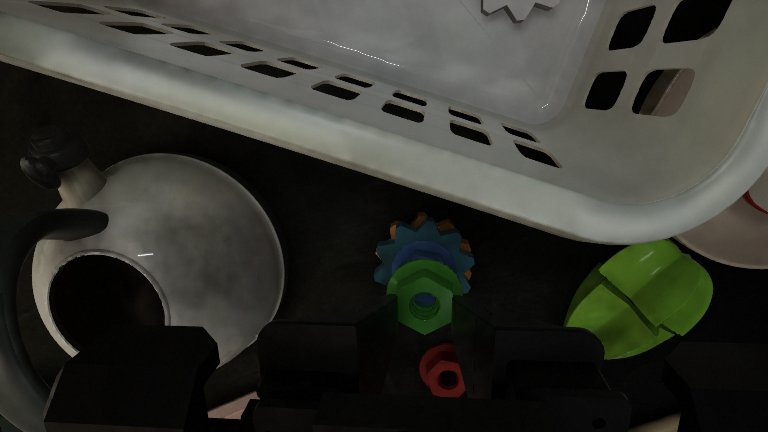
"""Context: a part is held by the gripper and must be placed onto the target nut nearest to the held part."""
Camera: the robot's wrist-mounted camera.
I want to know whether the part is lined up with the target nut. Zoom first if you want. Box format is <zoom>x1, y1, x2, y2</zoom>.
<zoom>370, 210, 490, 330</zoom>
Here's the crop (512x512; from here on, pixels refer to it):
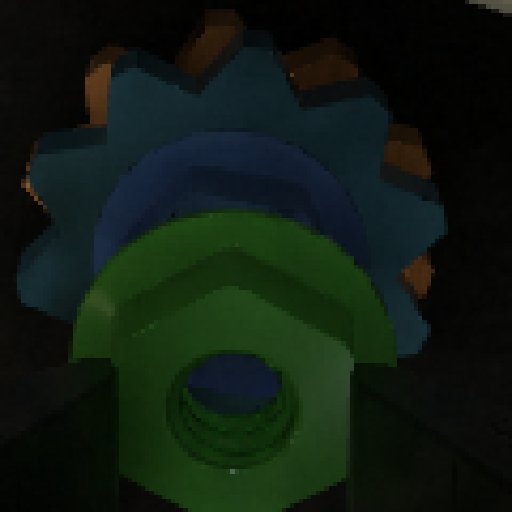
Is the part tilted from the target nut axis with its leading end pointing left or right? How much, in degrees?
Right, 1 degree
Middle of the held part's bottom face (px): (232, 357)
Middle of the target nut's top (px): (229, 299)
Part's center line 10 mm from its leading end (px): (232, 401)
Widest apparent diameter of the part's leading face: 325 px
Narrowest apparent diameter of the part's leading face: 293 px
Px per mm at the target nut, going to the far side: 8.0
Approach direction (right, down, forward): [0.08, -0.25, 0.96]
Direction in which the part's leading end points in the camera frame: [0.09, -0.27, 0.96]
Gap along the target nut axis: 22 mm
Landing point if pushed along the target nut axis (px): (231, 275)
